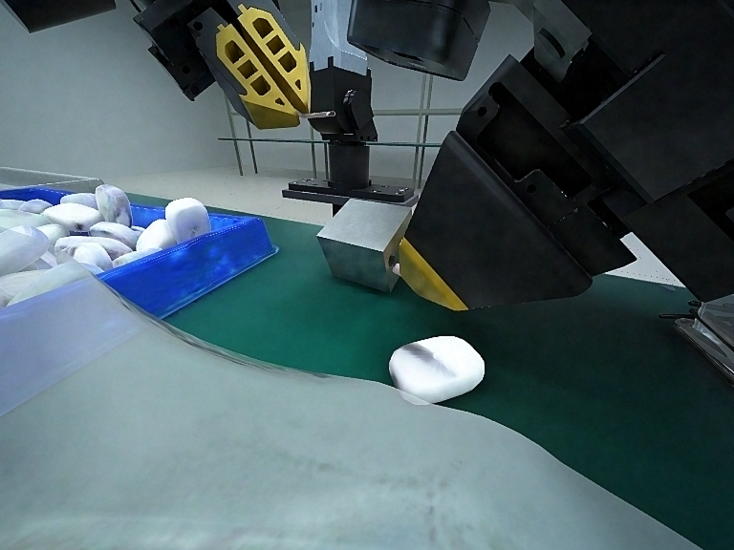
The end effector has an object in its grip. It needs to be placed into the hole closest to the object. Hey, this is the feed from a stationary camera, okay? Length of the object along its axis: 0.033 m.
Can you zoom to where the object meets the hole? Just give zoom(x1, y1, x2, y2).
zoom(340, 190, 440, 290)
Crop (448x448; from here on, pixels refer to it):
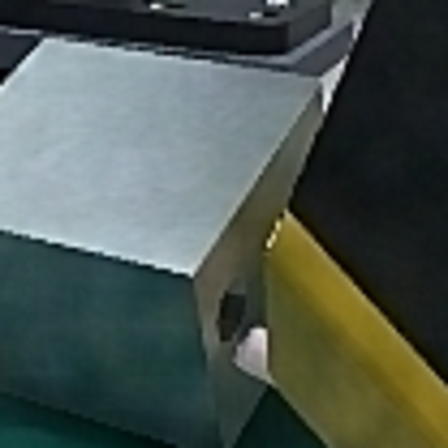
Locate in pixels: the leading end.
[245, 344]
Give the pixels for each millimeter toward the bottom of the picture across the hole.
8.1
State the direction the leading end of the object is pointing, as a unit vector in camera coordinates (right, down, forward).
[-0.83, -0.48, 0.31]
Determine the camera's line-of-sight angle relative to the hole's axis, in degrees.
69
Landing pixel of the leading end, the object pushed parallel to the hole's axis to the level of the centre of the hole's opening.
[219, 337]
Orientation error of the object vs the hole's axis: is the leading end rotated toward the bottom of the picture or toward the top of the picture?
up
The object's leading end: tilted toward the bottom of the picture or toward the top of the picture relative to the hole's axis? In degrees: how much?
13 degrees up
